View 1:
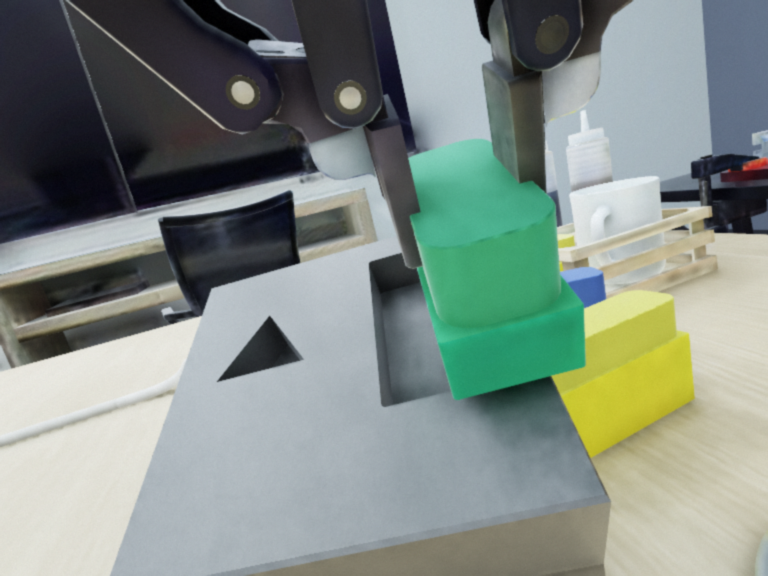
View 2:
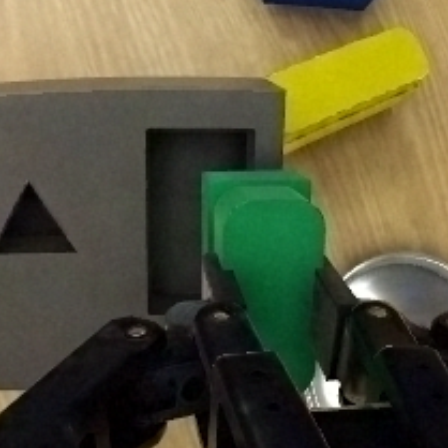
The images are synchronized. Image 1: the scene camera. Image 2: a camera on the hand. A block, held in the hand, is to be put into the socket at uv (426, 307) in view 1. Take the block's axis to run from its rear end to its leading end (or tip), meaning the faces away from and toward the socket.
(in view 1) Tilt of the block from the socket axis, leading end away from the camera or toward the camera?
toward
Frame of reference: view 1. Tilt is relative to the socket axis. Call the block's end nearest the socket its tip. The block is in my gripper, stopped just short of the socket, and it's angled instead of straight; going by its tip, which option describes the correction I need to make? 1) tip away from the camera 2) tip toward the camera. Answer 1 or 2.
1
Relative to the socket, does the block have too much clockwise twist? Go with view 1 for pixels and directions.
No.
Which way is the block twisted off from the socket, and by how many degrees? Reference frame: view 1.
Counterclockwise, 2°
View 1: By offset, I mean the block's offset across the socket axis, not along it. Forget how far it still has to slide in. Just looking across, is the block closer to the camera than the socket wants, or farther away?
closer
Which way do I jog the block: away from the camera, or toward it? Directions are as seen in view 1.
away
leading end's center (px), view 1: (483, 305)
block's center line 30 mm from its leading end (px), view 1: (465, 213)
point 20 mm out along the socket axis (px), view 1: (411, 260)
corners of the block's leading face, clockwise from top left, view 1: (416, 265), (503, 241), (588, 366), (454, 401)
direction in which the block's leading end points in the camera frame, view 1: [0.27, 0.79, 0.54]
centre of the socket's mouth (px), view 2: (199, 226)
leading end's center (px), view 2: (248, 263)
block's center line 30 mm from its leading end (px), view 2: (266, 295)
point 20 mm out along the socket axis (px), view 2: (204, 249)
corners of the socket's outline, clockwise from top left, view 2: (145, 128), (256, 128), (245, 314), (147, 315)
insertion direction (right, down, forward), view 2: [-0.01, -0.47, 0.88]
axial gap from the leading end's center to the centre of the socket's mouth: 6 mm
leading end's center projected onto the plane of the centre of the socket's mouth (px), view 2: (246, 257)
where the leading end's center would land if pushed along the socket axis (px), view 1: (485, 318)
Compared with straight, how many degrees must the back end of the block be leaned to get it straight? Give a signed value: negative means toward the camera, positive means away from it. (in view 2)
+5°
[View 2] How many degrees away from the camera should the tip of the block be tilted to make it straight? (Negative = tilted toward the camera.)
-5°
